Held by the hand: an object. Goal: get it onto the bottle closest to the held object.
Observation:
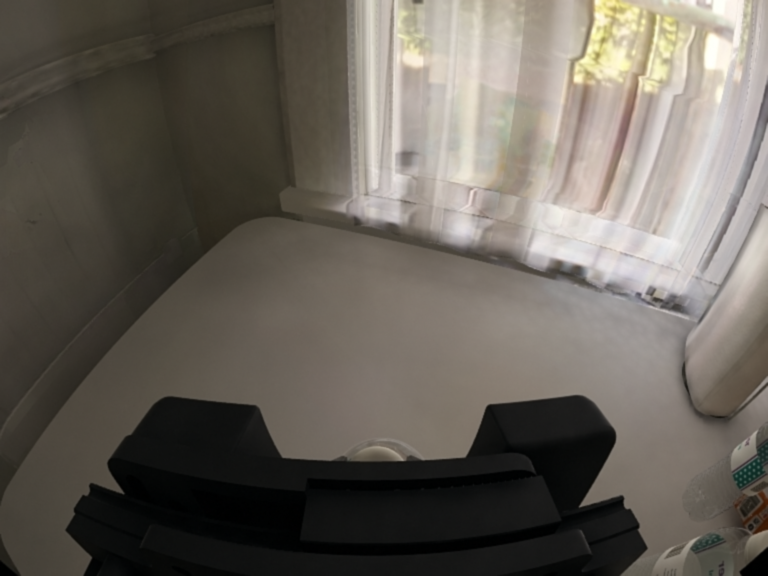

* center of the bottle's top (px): [381, 463]
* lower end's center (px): [376, 475]
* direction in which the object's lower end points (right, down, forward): [-0.02, 0.44, 0.90]
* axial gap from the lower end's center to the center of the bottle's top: 8.4 mm
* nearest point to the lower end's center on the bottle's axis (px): [381, 457]
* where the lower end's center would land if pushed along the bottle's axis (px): [377, 481]
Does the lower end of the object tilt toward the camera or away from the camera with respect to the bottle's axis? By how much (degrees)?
away, 23.0 deg
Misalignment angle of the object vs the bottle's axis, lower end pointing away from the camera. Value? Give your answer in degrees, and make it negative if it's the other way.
23.0
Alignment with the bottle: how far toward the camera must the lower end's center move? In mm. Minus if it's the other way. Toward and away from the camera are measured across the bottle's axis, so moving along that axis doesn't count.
-9.6
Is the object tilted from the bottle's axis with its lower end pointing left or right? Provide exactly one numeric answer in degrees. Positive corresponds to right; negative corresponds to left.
-0.3
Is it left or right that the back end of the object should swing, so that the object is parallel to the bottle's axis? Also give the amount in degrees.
left, 0.3 deg
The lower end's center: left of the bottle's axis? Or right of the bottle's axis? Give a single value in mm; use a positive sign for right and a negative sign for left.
-2.4
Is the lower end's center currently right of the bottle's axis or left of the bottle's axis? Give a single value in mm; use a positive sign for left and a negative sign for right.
2.4
